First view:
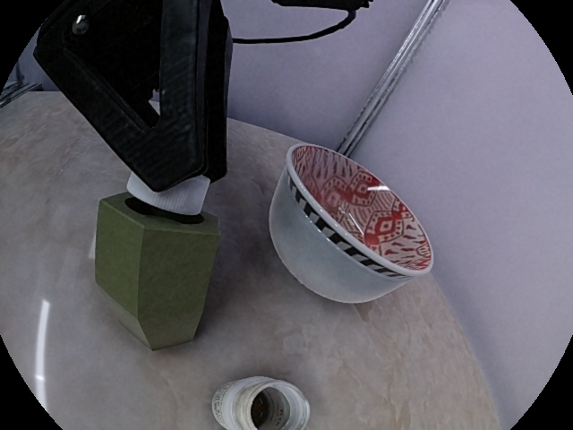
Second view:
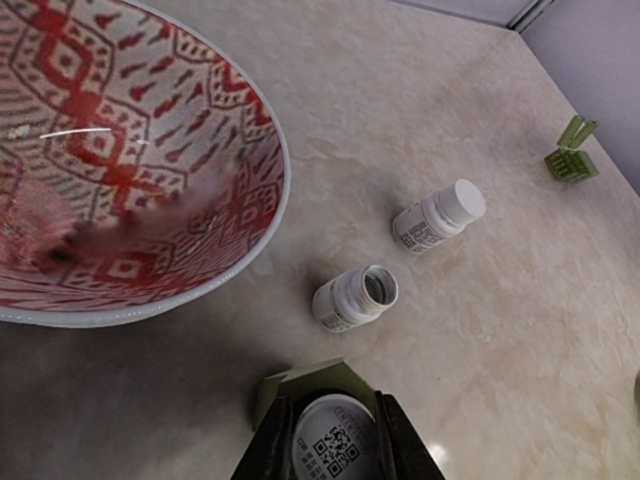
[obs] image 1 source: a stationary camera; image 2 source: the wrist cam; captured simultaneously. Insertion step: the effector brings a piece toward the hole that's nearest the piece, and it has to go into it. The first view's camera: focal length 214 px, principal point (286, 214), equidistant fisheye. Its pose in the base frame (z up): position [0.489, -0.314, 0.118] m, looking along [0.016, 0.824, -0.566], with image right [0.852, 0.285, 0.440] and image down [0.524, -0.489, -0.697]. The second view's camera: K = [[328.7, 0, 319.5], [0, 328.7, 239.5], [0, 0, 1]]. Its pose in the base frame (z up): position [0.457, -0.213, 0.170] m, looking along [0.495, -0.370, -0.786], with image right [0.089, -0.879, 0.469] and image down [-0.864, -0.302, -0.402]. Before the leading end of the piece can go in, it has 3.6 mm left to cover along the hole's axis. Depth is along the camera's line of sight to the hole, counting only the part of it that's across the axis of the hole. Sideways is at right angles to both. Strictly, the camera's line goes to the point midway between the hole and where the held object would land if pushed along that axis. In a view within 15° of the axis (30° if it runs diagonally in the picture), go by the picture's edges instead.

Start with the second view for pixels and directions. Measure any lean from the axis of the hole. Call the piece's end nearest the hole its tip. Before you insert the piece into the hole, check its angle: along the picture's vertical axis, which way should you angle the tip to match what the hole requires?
Up
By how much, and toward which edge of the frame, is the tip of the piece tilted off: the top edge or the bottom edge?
5° toward the bottom edge
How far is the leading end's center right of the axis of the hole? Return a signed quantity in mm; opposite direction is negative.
2.3
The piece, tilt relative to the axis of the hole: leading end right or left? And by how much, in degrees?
Right, 1°
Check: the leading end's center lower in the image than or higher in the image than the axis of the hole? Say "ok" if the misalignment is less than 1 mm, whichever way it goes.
ok
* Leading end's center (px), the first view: (163, 198)
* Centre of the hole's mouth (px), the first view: (164, 209)
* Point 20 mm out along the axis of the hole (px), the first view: (180, 150)
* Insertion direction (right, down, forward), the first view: [-0.31, 0.95, 0.10]
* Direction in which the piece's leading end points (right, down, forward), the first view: [-0.40, 0.91, 0.07]
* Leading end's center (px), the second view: (336, 441)
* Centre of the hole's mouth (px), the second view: (329, 437)
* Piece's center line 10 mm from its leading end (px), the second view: (336, 448)
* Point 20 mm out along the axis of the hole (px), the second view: (328, 460)
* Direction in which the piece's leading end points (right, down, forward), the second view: [0.06, 0.37, 0.93]
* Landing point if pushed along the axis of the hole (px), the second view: (336, 438)
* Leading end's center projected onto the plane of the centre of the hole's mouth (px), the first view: (161, 209)
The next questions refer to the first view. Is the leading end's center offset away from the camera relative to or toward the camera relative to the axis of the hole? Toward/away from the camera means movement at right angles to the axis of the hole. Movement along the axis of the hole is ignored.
Toward
